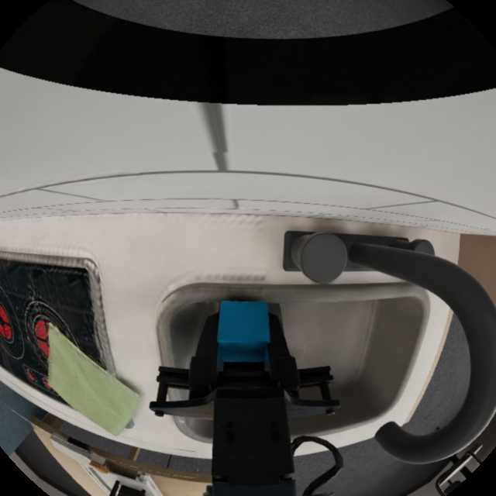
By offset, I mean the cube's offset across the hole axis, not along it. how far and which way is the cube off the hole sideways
6.9 mm left
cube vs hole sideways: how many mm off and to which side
6.9 mm, left
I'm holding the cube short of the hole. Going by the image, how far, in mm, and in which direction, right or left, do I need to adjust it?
6.9 mm, right
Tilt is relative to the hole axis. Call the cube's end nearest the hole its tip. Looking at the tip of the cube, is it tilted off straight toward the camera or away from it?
Away
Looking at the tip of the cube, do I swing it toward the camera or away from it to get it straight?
Toward
